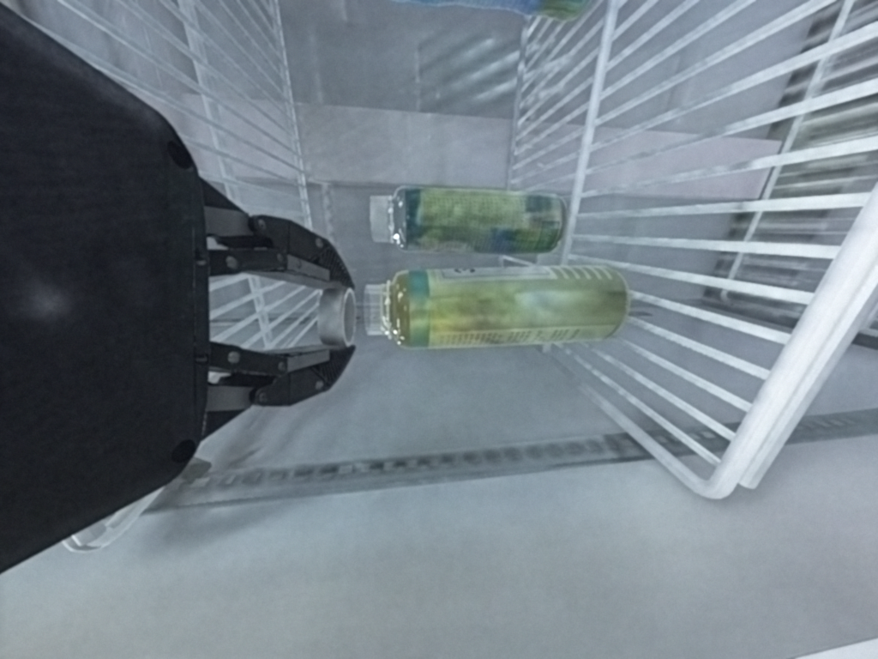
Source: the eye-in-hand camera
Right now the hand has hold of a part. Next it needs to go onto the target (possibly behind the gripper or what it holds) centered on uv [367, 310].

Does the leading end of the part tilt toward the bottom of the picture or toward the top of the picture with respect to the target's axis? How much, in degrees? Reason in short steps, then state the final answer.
Leading end at [350, 317]
10 mm back along its center line: [334, 317]
If it were straight, that would be at [334, 317]
The difference has a component of 0.9 px toward the top of the picture
At about 1.47 px/mm, that's 0.9 / 1.47 = 0.6 mm
Its back end leans asin(0.6 / 10) = 3° that way, so its leading end points toward the bottom of the picture
=> Down, 3°

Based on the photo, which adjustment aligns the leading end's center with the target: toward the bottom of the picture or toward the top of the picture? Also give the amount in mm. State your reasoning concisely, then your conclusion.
Leading end at [350, 317], target at [367, 310]
Gap along the axis ≈ 12.2 mm
Pushed straight on, it lands at [368, 317]
Its miss has a component of 7.0 px toward the bottom of the picture
Scale that way ≈ 1.46 px/mm
Offset = 7.0 / 1.46 = 4.8 mm
=> Up, 4.8 mm

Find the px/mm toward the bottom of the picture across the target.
1.5

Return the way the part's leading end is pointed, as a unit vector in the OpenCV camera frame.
[0.99, 0.03, 0.13]

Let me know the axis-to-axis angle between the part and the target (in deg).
3°
